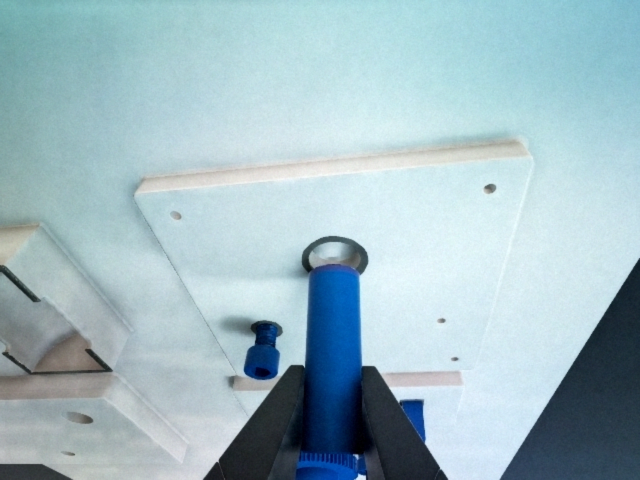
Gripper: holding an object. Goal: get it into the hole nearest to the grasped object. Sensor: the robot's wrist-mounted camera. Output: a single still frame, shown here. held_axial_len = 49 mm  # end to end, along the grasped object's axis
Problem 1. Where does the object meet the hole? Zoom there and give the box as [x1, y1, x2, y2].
[190, 180, 480, 470]
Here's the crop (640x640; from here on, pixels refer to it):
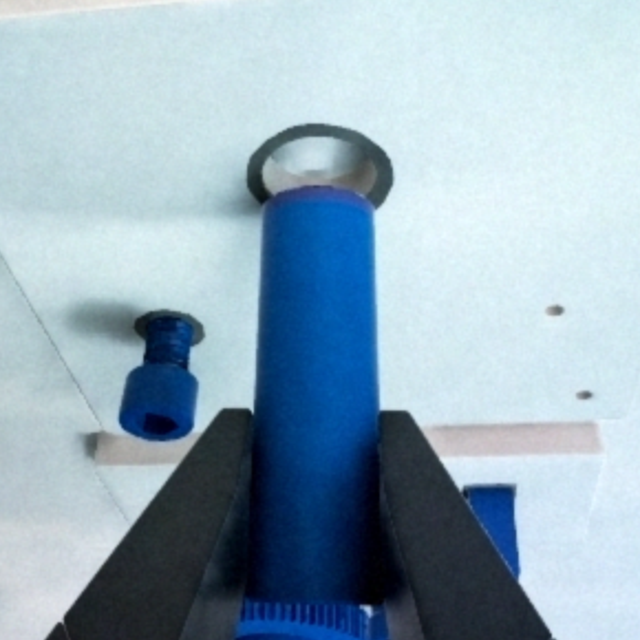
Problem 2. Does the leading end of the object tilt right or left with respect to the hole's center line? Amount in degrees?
0°
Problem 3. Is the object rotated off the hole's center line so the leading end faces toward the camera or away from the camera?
toward
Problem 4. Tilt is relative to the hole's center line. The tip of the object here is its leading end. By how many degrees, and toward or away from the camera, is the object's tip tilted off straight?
18 degrees, toward the camera.
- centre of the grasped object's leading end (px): (318, 207)
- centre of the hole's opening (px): (319, 178)
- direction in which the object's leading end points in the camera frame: [0.03, -0.88, 0.48]
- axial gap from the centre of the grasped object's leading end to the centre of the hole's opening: 6.0 mm
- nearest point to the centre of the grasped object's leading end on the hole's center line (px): (318, 208)
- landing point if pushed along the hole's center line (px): (318, 177)
